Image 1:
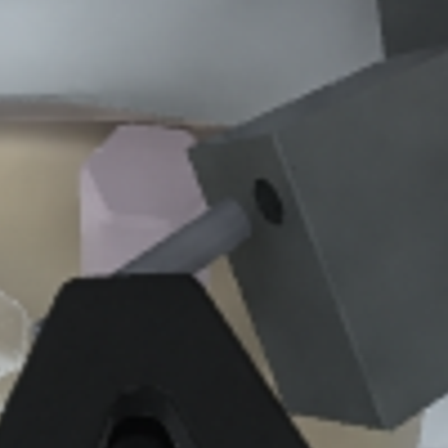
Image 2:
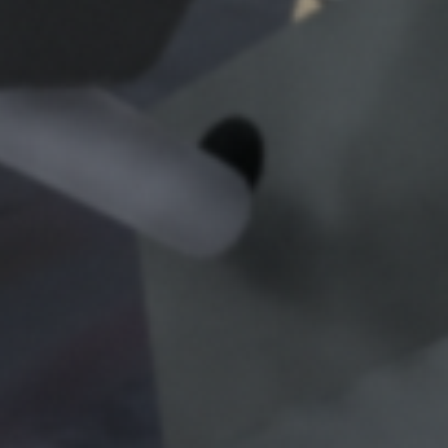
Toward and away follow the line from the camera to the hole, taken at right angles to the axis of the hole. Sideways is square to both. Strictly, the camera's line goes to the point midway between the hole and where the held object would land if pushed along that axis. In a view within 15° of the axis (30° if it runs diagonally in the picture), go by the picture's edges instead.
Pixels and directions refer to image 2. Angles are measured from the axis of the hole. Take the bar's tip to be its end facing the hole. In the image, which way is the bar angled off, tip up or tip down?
Tip down
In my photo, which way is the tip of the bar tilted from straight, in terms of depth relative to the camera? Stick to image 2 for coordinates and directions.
Away from the camera
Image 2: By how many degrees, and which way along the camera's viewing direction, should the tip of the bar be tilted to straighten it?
4° toward the camera
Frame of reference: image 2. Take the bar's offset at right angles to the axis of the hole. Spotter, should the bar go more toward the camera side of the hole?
No
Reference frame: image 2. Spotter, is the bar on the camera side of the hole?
Yes
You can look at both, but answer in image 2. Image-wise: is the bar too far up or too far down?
Too far down
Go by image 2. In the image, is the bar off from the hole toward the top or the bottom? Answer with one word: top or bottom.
bottom
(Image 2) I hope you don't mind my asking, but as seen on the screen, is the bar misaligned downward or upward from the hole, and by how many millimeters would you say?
Downward, 3 mm
